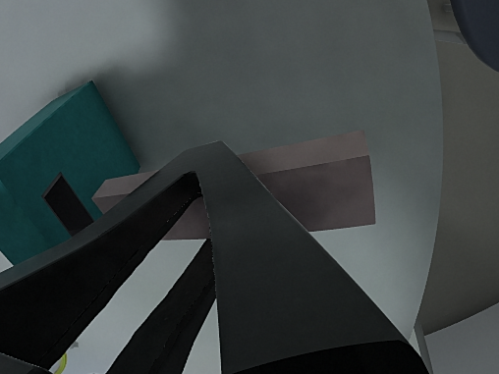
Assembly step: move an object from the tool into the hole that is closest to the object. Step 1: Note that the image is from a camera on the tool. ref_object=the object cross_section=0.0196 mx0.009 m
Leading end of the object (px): (114, 210)
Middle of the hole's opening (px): (72, 212)
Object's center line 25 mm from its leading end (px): (178, 204)
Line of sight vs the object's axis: 44.5°
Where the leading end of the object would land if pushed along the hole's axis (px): (86, 217)
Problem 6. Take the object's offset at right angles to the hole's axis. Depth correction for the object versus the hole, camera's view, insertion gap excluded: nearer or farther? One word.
nearer
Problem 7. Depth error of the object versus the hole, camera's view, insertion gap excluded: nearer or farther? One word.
farther
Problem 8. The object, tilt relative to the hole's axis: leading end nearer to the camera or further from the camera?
Further
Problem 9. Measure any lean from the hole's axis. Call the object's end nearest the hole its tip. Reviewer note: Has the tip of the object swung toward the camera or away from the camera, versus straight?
The tip has swung 12.9° away from the camera.
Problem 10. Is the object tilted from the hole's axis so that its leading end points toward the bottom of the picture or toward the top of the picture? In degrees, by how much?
Up, 5.8°
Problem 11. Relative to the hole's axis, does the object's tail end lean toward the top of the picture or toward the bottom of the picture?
Down
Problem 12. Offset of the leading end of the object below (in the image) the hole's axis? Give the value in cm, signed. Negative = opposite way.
0.26
